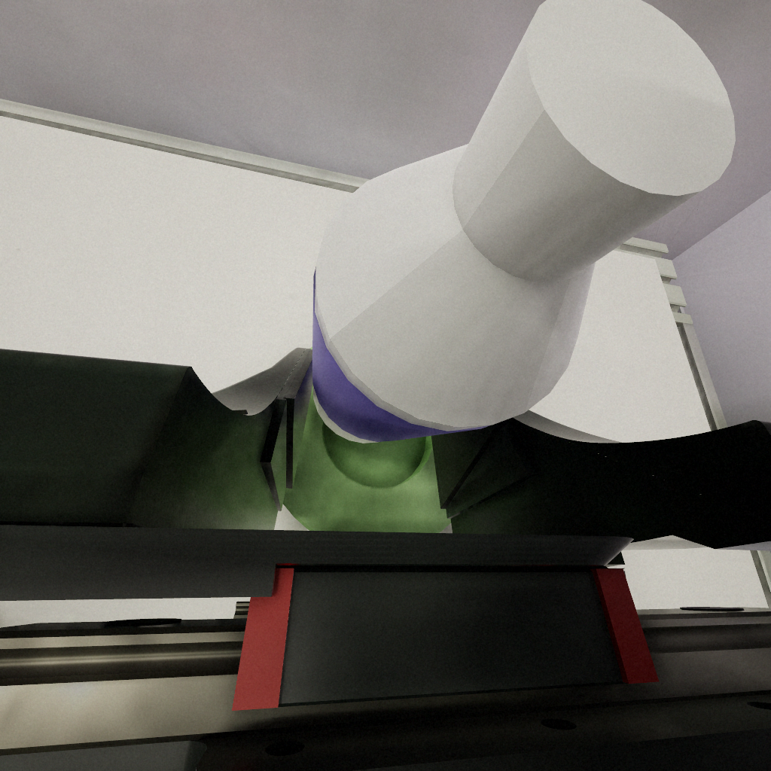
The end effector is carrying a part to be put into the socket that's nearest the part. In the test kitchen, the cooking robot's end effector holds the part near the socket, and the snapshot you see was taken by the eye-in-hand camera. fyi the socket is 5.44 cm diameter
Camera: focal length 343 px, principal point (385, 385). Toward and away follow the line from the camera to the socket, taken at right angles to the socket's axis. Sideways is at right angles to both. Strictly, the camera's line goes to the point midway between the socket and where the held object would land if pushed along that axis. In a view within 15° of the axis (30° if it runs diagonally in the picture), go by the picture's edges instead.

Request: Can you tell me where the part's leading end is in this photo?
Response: (366, 389)
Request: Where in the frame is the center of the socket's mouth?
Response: (379, 428)
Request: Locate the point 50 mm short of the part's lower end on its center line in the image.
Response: (390, 363)
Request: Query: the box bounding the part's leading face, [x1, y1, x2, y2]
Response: [312, 339, 417, 443]
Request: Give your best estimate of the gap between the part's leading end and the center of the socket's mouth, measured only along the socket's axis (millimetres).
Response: 8.2 mm
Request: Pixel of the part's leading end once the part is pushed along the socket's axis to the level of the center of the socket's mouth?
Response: (364, 395)
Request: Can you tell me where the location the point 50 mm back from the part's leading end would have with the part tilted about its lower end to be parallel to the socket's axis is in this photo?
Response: (389, 339)
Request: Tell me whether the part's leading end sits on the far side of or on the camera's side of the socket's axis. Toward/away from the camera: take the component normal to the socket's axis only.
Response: Far side
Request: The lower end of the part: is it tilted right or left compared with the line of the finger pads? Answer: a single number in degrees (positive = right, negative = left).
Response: -1
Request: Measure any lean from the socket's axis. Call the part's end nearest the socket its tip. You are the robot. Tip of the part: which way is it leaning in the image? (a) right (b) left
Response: b
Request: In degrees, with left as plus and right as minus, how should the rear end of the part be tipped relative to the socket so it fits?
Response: +5°
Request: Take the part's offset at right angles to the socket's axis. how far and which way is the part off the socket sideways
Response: 15.0 mm left
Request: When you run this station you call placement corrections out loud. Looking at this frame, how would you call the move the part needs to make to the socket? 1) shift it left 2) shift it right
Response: 2
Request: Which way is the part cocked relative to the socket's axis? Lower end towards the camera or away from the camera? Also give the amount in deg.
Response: Away, 9°
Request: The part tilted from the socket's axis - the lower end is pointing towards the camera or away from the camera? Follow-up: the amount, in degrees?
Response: Away, 9°
